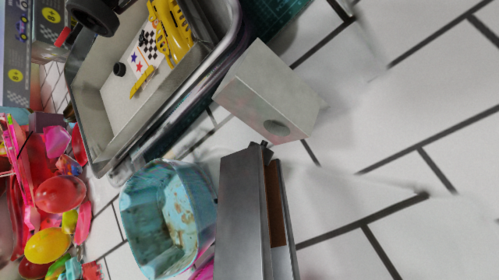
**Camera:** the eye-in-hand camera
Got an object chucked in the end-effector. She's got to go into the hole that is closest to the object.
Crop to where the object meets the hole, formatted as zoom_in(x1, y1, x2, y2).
zoom_in(230, 90, 330, 190)
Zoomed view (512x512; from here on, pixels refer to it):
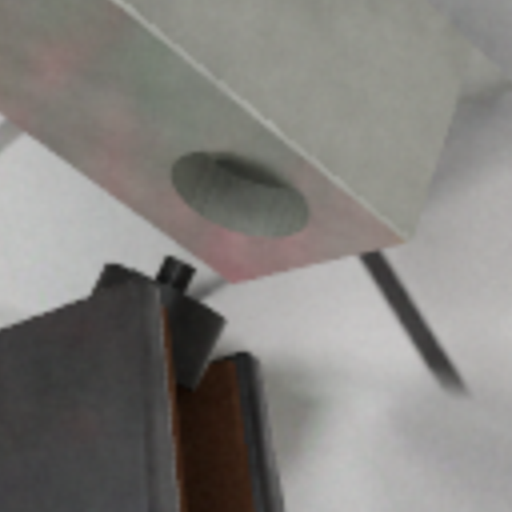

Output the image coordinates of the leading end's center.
(180, 263)

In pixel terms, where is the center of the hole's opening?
(239, 196)

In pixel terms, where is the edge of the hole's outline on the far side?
(224, 228)

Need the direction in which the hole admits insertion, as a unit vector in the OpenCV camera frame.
[0.39, -0.83, 0.41]

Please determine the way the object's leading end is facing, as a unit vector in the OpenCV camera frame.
[0.45, -0.89, 0.12]

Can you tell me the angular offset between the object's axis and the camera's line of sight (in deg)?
81.7°

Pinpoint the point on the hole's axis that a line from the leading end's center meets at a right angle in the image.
(210, 266)

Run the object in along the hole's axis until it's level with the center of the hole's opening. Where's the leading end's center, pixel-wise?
(210, 194)

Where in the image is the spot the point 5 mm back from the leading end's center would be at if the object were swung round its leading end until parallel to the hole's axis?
(165, 298)

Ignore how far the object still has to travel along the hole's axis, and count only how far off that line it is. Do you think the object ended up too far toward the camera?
No

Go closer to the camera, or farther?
Closer.

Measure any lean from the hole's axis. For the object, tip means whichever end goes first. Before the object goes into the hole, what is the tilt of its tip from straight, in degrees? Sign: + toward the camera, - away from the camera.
+17.1°

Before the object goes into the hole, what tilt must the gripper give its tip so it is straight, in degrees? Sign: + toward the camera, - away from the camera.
-17.1°

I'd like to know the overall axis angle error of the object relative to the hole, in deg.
17.4°
